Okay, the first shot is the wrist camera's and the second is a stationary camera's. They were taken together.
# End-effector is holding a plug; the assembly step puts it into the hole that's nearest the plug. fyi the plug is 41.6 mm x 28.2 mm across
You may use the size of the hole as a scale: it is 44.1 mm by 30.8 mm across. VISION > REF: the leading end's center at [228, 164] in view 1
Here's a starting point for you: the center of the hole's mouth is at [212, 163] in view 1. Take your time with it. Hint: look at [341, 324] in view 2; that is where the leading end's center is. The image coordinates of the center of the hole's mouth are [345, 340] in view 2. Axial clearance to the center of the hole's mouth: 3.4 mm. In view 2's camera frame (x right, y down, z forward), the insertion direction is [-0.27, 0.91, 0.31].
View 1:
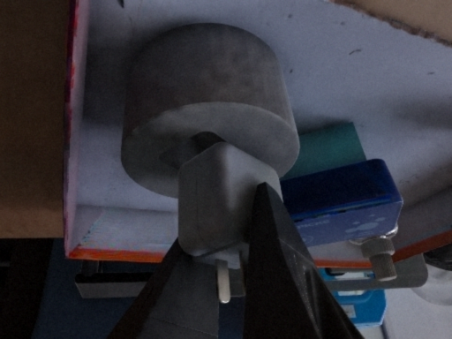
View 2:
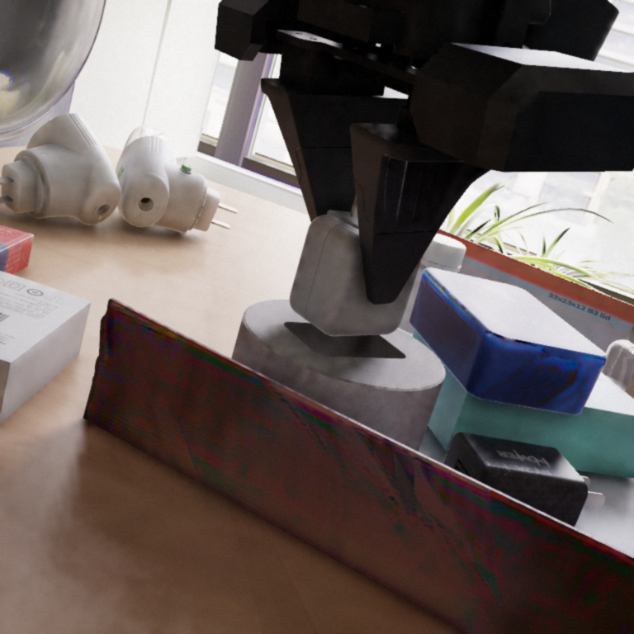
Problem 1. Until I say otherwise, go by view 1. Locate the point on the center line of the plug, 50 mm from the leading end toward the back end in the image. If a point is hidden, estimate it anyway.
[239, 276]
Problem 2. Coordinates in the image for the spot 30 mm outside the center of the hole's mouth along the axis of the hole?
[216, 223]
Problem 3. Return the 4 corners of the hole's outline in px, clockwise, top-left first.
[154, 157], [207, 127], [264, 168], [215, 189]
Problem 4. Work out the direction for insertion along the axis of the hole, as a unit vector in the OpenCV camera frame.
[-0.09, -0.86, 0.51]
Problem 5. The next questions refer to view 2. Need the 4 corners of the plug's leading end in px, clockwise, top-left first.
[288, 311], [354, 310], [393, 337], [327, 339]
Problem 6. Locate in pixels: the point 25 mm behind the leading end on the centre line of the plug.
[359, 266]
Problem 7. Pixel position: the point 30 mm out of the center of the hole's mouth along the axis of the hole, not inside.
[367, 269]
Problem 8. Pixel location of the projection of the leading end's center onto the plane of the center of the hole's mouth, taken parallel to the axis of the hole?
[339, 331]
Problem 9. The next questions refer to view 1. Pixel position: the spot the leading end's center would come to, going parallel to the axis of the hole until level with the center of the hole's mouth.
[228, 158]
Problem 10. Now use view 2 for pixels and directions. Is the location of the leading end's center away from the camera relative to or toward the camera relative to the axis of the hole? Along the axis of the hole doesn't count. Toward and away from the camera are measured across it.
away
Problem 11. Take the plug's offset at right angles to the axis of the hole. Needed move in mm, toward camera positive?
8 mm
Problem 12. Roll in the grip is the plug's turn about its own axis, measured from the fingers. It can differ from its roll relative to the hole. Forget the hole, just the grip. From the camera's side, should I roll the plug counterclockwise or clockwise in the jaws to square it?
clockwise
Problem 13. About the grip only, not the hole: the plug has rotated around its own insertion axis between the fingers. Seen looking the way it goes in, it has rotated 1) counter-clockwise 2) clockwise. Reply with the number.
1
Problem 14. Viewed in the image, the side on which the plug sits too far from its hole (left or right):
Left
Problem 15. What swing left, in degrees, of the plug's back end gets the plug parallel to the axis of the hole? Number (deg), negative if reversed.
0
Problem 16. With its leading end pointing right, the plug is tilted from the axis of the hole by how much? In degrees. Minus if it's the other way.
0
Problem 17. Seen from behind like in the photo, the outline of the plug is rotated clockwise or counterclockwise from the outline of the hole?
counterclockwise
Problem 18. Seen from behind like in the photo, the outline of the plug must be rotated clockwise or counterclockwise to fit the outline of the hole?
clockwise
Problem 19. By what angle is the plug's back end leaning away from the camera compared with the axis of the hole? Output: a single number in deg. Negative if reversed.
-1
